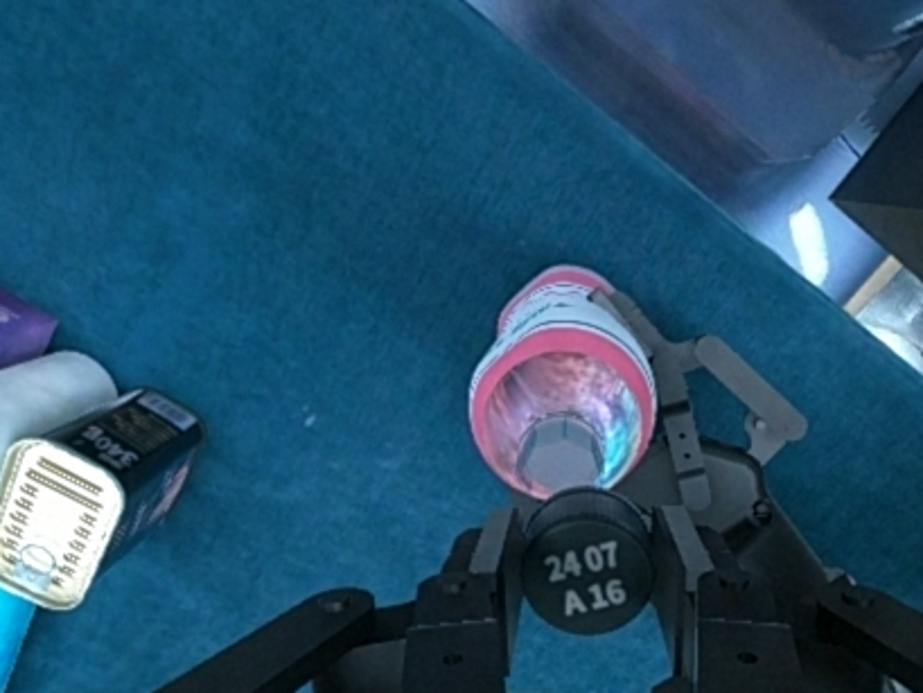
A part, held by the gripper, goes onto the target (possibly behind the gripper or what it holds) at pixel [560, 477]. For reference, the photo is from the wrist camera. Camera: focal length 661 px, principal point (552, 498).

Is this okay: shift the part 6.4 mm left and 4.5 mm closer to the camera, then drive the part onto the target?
No. Swing the part's tail end 7° farther from the camera, pivoting on its leading end. Then make that move, and guide it straight on.
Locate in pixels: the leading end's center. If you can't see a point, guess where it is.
(586, 545)
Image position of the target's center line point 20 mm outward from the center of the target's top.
(560, 510)
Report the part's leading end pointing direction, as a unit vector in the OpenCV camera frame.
[0.03, -0.34, 0.94]
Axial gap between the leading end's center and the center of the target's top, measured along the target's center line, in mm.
30.0 mm
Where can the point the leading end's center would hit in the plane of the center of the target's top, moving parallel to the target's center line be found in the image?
(583, 491)
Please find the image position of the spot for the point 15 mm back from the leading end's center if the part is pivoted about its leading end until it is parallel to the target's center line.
(588, 578)
